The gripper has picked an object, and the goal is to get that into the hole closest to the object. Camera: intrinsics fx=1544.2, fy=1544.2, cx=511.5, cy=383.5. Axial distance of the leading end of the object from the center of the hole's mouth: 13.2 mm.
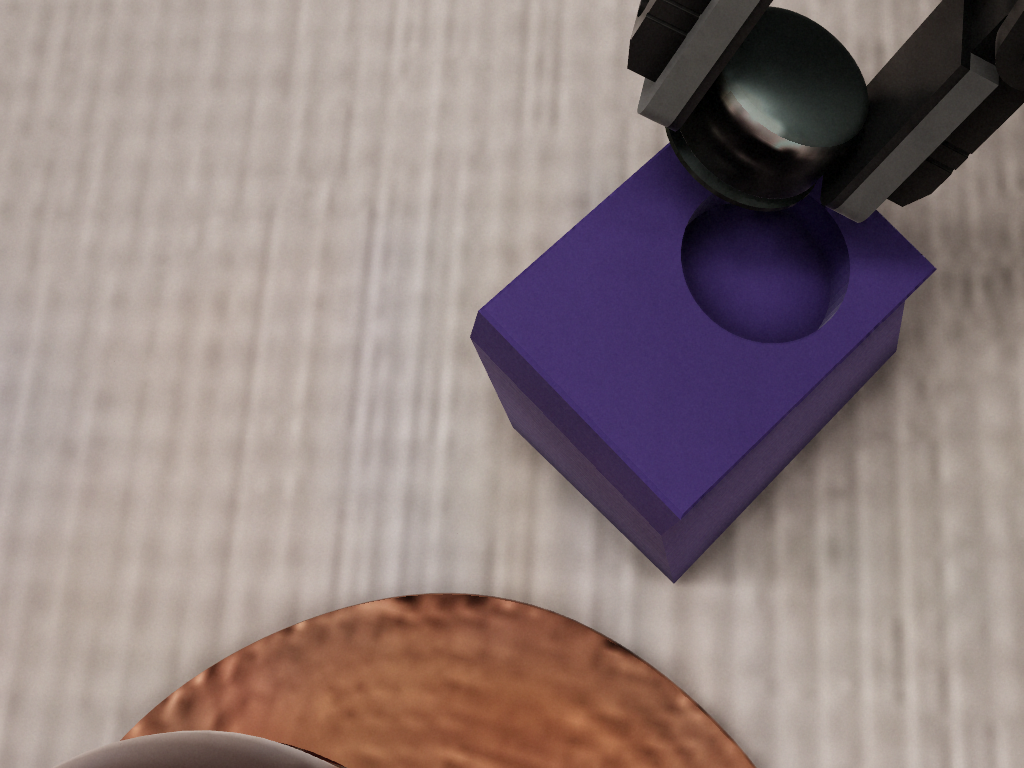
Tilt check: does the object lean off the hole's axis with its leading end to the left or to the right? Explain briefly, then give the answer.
Leading end at (742, 136)
10 mm back along its center line: (771, 102)
If it were straight, that would be at (757, 111)
The difference has a component of 15.1 px to the right
At about 5.94 px/mm, that's 15.1 / 5.94 = 2.5 mm
Its tail end leans asin(2.5 / 10) = 14° that way, so its leading end points to the left
=> left
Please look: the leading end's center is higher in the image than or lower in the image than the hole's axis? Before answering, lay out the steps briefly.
Leading end at (742, 136), hole at (765, 260)
Gap along the axis ≈ 13.2 mm
Pushed straight in, it lands at (723, 167)
Its miss has a component of 91.1 px toward the top of the picture
Scale that way ≈ 5.29 px/mm
Offset = 91.1 / 5.29 = 17.2 mm
=> higher
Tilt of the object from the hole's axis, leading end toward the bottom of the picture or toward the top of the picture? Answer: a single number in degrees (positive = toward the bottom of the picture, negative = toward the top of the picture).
12
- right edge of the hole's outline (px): (850, 263)
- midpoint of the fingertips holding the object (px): (774, 107)
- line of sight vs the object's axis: 47°
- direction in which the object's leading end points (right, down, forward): [-0.36, 0.44, 0.82]
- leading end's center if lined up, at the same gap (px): (787, 233)
